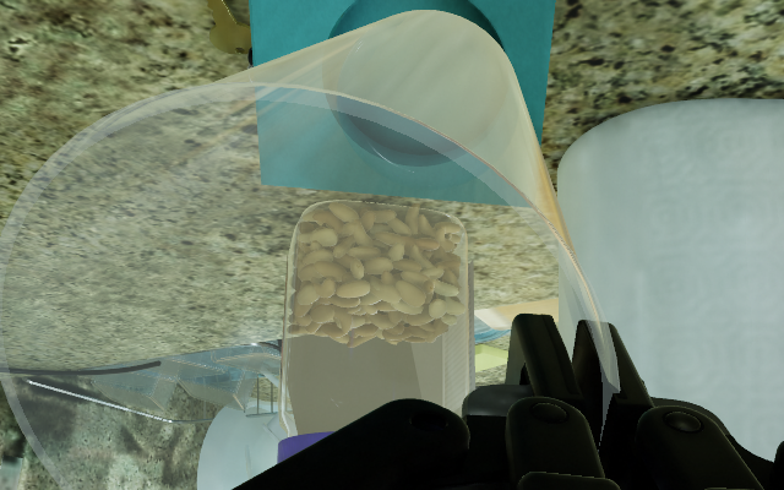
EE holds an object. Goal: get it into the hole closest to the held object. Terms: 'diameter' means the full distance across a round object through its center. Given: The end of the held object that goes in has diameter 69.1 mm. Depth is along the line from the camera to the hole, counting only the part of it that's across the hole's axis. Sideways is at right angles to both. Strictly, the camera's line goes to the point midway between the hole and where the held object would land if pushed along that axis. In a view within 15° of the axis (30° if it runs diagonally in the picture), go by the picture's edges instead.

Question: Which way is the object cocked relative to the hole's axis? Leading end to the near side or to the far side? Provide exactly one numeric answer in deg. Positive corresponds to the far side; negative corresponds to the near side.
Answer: 1
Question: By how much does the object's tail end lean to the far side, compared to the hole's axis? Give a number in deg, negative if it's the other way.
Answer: -1
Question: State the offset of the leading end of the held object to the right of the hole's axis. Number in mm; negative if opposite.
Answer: 8.3
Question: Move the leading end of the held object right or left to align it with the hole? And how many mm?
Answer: 8.3 mm left
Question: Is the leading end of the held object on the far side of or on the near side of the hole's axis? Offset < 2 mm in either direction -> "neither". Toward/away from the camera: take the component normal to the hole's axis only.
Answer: far side
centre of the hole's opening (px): (413, 79)
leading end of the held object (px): (428, 99)
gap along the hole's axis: 2.4 mm
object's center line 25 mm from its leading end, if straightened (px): (418, 121)
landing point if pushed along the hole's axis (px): (429, 97)
